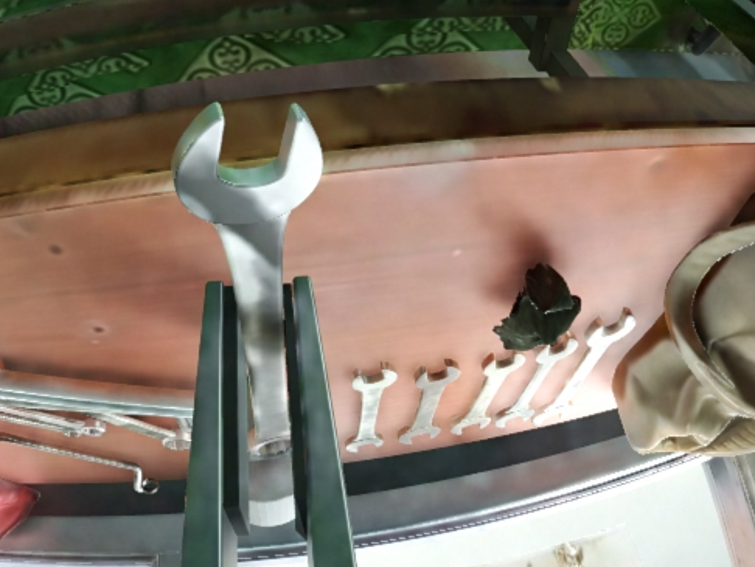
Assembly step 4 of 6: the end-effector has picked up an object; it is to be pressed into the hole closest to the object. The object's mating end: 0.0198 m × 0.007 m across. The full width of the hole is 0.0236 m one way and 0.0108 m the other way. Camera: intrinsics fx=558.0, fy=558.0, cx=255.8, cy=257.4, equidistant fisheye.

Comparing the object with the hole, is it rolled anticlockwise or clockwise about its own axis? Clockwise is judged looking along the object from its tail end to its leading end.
Anticlockwise
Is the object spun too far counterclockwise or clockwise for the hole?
Counterclockwise
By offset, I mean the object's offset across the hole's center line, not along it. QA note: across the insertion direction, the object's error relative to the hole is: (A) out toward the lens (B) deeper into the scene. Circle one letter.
A
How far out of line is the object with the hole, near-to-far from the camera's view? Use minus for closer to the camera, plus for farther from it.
-3 mm
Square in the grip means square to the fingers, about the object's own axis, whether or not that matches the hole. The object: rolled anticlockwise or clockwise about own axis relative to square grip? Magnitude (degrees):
11.2 deg anticlockwise
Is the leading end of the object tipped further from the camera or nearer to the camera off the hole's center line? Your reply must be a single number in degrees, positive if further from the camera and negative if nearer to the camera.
-0.6
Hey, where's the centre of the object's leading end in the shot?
[273, 448]
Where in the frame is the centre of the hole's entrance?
[263, 446]
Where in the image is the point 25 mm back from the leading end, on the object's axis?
[271, 423]
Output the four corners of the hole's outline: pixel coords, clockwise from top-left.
[232, 436], [292, 430], [295, 456], [234, 462]
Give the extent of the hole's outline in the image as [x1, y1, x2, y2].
[232, 430, 295, 462]
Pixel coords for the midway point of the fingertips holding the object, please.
[261, 316]
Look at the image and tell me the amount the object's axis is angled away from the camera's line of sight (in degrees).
19.9
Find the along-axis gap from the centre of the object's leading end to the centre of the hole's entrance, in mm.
5
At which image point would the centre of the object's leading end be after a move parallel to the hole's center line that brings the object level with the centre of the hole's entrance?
[274, 452]
